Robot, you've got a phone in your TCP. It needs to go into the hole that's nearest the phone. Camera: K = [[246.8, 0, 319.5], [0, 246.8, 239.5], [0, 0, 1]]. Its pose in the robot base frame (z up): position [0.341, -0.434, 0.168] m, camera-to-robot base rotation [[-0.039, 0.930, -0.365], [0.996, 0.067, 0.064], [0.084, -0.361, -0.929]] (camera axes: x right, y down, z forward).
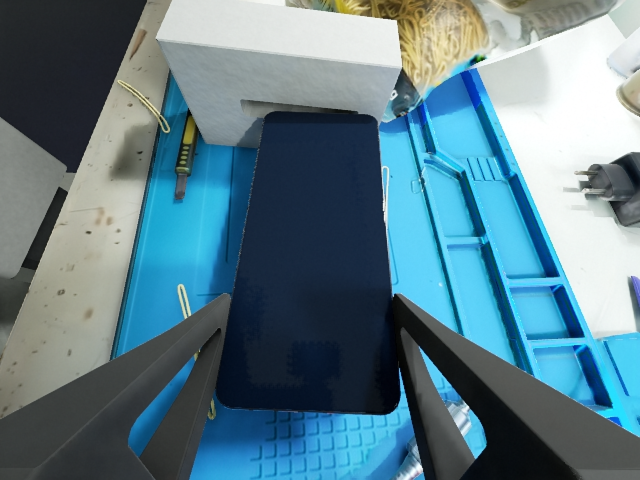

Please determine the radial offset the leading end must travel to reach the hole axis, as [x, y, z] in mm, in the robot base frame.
[0.0, -14.4, -3.3]
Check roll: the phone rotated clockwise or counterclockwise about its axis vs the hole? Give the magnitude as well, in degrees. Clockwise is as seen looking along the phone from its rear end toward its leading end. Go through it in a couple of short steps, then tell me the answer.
Across its leading end, its midline runs from (271, 115) to (371, 118)
Matched to the hole, that would run from (270, 111) to (370, 121)
So it's rolled about 4° counterclockwise
Answer: counterclockwise, 4°
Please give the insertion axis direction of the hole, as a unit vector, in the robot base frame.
[-1.00, 0.00, 0.00]
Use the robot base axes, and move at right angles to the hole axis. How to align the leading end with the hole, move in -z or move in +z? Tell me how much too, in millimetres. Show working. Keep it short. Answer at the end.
Move right ≈ -14.4 mm, along [0.00, 1.00, -0.01]
Move away from the camera ≈ 3.4 mm, along [0.00, -0.01, -1.00]
z: -14.4 × -0.01 + 3.4 × -1.0 = -3.3 mm
Answer: -z, 3.3 mm
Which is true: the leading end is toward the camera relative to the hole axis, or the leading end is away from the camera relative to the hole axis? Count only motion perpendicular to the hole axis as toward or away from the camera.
toward
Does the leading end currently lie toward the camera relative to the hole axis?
yes
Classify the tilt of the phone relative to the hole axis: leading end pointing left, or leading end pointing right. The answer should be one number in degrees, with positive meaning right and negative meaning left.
0
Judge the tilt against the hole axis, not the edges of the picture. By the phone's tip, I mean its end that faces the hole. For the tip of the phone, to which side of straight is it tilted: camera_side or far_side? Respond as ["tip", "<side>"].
["tip", "far_side"]
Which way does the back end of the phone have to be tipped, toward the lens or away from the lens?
Away from the lens
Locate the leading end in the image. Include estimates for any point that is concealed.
(321, 117)
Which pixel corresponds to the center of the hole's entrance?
(300, 113)
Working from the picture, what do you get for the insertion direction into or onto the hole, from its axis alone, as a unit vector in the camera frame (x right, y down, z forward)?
[0.04, -0.93, 0.36]
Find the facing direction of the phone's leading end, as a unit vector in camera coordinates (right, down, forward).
[0.04, -0.91, 0.41]
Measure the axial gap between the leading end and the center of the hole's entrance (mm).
4.7 mm
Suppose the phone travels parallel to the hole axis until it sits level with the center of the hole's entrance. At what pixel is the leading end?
(321, 111)
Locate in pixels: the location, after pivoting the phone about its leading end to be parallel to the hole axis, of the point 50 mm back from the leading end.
(318, 179)
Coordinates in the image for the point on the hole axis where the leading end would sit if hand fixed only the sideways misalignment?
(299, 118)
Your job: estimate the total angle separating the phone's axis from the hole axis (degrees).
3°
